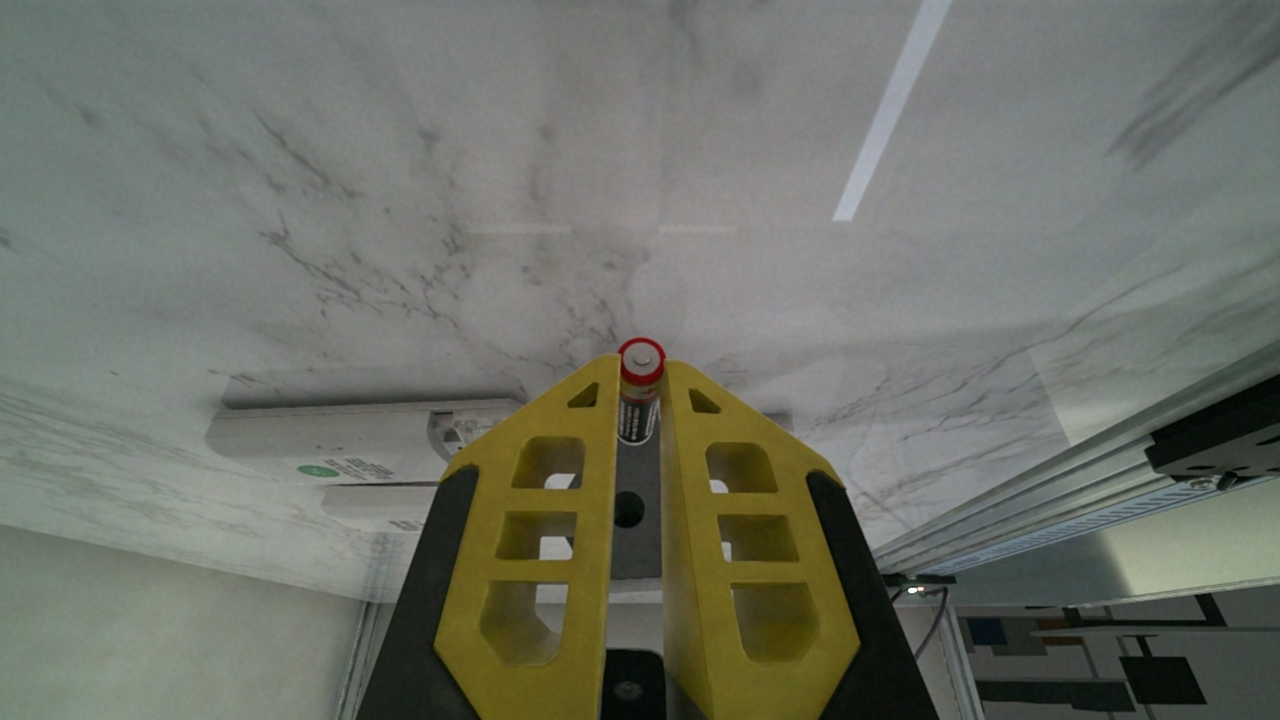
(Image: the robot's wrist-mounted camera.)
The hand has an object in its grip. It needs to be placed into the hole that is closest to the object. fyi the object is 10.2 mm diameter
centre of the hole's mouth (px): [626, 509]
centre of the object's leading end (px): [633, 428]
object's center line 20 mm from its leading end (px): [636, 401]
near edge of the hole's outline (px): [628, 528]
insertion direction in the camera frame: [0.02, 0.51, 0.86]
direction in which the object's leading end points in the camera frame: [-0.05, 0.44, 0.90]
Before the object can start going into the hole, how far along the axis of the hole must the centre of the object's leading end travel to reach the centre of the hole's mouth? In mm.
Hard to tell from nearly end-on: probably 21 to 40 mm. A look from the side would help.
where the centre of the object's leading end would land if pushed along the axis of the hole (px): [636, 471]
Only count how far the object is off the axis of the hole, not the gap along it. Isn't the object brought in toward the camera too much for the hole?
No
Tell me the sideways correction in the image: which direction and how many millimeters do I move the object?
Left, 4.6 mm
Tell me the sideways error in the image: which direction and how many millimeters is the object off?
Right, 4.6 mm
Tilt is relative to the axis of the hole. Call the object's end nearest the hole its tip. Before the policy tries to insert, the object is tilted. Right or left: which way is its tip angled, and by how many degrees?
Left, 3 degrees
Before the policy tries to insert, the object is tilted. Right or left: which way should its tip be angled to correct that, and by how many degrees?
Right, 3 degrees
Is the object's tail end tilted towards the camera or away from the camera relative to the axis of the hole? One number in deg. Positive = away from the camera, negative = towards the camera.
-5
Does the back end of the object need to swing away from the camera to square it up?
Yes
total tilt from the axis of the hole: 6 deg
